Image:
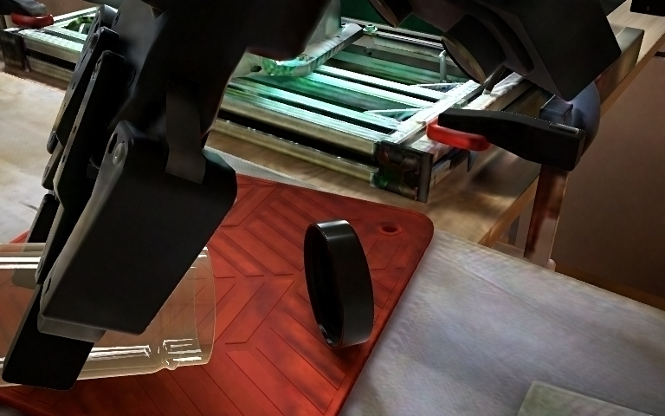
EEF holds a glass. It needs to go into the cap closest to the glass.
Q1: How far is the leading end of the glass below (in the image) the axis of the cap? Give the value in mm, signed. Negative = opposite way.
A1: -2

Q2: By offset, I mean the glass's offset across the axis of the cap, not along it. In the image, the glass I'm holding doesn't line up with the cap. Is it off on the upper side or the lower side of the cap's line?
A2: upper

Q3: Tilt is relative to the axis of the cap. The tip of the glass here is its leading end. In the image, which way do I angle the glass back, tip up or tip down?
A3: Tip up

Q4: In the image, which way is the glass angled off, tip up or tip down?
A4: Tip down

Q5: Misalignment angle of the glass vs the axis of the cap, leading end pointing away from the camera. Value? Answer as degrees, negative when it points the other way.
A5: +5.9

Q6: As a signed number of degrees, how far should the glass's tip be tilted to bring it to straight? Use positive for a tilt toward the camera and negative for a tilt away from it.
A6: +5.9°

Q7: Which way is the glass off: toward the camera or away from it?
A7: Away from the camera, 6 mm.

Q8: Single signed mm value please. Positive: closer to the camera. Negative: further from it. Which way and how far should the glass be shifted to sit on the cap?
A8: 6

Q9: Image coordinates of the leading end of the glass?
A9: [203, 303]

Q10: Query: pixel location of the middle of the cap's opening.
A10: [322, 285]

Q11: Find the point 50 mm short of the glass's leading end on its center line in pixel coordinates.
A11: [60, 310]

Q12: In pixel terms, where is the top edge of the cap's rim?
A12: [310, 226]

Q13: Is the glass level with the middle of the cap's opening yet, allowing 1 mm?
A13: No

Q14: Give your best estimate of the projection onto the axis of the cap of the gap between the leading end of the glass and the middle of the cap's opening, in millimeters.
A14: 45 mm

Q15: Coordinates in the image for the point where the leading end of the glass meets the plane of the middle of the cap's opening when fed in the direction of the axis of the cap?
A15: [317, 281]
